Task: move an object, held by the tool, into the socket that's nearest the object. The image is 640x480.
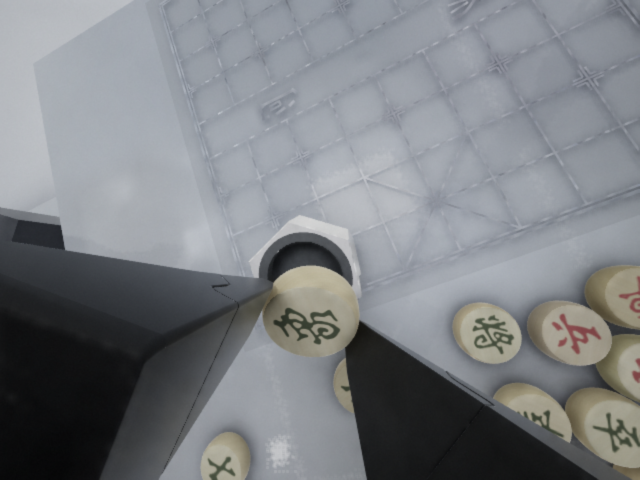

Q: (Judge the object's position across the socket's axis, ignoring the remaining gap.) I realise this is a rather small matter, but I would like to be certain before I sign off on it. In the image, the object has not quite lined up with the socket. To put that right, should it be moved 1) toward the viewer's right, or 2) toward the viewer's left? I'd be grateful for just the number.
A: 2
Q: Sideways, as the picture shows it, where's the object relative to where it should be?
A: Too far right
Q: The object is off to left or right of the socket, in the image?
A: Right
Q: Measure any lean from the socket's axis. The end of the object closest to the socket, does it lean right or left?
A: It leans left.
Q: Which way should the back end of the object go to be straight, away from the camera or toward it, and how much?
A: Toward the camera, 11.3 degrees.
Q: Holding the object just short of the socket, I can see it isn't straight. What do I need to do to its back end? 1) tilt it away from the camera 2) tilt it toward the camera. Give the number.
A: 2
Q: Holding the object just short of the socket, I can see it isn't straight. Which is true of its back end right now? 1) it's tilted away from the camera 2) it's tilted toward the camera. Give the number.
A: 1
